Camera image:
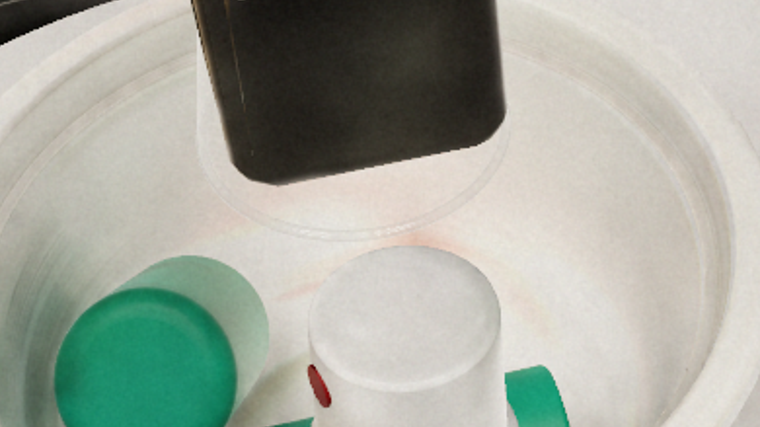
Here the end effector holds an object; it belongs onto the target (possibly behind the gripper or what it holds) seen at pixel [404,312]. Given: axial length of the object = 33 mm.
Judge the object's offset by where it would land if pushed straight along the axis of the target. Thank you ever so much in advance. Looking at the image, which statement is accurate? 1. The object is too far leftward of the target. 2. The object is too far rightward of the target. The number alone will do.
1

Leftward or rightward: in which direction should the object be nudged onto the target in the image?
Rightward

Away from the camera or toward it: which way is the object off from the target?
away

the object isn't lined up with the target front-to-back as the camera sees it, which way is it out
back, away from the camera
